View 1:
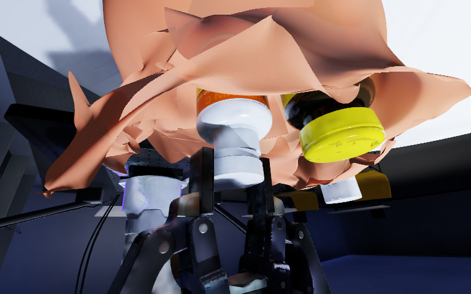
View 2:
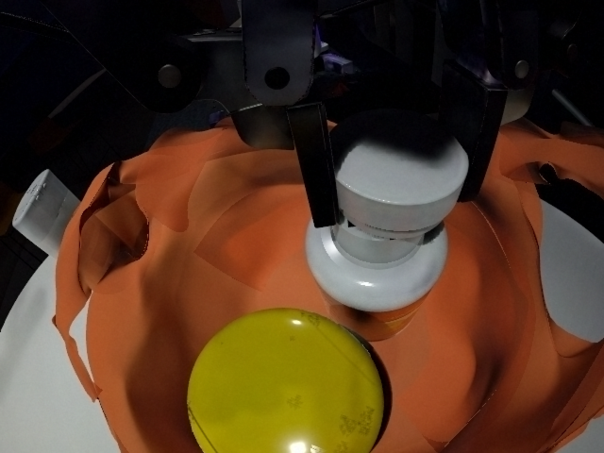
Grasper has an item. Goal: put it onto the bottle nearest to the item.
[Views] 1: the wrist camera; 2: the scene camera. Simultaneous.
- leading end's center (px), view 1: (231,158)
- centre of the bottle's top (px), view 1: (237,156)
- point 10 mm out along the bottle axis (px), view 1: (239,170)
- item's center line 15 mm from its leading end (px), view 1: (233,180)
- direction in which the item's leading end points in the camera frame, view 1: [-0.08, -0.90, 0.42]
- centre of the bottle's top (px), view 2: (379,195)
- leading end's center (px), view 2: (392,187)
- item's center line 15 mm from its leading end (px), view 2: (396,149)
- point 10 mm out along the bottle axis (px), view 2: (379,172)
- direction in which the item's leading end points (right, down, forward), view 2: [0.18, 0.56, 0.81]
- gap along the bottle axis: 1.7 mm
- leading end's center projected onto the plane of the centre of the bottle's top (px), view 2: (392,191)
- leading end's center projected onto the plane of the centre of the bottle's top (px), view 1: (231,156)
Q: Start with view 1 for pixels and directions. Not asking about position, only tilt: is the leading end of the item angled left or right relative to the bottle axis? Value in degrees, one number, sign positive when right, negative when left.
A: 1.0
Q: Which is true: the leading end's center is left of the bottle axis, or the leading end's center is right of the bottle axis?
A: left
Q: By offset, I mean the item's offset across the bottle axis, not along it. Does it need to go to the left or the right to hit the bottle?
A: right
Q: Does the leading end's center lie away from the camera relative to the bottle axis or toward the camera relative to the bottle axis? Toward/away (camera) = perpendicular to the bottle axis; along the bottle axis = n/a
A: toward
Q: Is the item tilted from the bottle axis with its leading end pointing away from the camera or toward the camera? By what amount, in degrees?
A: away, 0.9 degrees
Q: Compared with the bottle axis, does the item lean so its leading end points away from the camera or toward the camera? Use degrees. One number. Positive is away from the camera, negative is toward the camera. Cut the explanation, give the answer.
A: 0.9
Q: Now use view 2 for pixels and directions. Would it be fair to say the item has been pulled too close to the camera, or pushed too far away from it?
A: pushed
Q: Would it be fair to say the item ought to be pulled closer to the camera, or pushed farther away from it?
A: pulled
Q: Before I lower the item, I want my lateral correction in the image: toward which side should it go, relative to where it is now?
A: The left.
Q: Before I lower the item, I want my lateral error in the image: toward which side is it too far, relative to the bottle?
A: The right.
